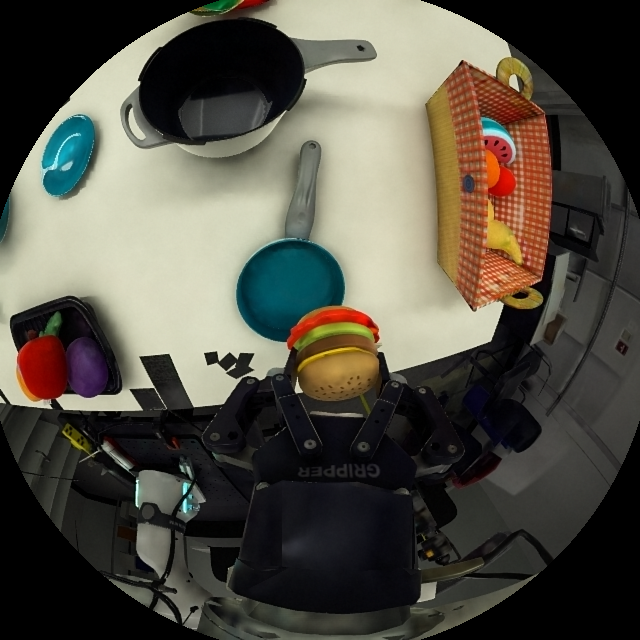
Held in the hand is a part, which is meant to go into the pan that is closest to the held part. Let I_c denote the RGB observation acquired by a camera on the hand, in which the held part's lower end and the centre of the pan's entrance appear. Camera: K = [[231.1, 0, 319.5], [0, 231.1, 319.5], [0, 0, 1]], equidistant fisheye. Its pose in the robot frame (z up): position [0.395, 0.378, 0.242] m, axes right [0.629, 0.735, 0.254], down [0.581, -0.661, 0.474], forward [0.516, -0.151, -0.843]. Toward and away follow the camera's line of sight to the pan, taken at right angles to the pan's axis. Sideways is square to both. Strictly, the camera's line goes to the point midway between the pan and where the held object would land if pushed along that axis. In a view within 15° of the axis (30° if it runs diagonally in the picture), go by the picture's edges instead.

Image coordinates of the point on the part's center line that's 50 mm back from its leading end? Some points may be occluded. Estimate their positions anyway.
(339, 377)
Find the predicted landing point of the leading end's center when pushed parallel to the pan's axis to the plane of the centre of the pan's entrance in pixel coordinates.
(316, 303)
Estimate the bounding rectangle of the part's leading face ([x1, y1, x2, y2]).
[296, 304, 361, 342]
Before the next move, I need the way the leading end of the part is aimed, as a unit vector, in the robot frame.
[-0.25, 0.34, -0.91]
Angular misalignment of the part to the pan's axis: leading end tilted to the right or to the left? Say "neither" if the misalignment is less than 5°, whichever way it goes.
Right
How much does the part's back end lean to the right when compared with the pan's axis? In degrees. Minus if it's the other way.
-14.1
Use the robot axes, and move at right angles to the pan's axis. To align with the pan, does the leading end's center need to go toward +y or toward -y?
-y
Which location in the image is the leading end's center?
(329, 325)
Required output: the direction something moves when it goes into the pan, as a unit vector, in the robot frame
[0.00, 0.00, -1.00]
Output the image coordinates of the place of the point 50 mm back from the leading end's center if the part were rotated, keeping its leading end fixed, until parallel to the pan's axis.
(349, 360)
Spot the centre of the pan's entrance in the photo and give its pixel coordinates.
(292, 295)
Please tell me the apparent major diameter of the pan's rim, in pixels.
107 px
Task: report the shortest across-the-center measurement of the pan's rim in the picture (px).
98 px
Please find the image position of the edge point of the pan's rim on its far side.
(313, 335)
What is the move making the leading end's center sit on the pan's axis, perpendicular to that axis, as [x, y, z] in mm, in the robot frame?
[-26.3, -11.0, 0.0]
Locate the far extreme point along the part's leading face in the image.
(338, 340)
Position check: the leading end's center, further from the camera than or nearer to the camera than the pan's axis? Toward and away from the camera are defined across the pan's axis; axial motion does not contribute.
Further
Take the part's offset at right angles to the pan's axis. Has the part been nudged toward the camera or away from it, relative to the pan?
Away from it
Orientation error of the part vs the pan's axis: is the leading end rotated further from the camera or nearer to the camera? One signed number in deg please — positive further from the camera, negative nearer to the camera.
-20.7
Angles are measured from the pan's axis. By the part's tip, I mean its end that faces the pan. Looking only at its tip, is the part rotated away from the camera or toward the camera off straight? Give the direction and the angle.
Toward the camera, 20.7°
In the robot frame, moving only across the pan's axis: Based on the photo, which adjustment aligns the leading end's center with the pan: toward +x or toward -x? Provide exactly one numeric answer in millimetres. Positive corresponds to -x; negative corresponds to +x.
+26.3
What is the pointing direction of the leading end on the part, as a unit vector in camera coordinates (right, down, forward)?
[-0.14, -0.80, 0.59]
